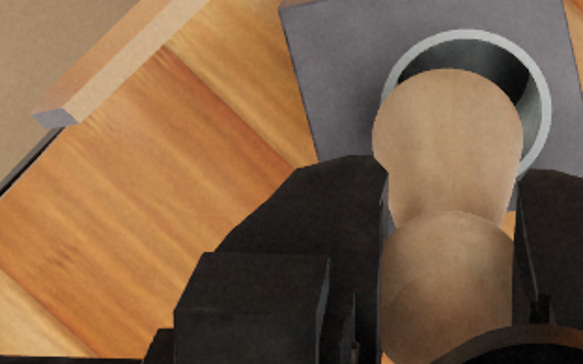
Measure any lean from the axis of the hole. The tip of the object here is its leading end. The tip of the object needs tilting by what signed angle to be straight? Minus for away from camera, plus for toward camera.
-3°
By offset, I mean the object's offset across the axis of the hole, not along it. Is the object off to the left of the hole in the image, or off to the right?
It's off to the left.
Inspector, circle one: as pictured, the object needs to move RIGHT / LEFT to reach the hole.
Right
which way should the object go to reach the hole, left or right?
right
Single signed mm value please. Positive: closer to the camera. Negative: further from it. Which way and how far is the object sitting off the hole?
-2.3
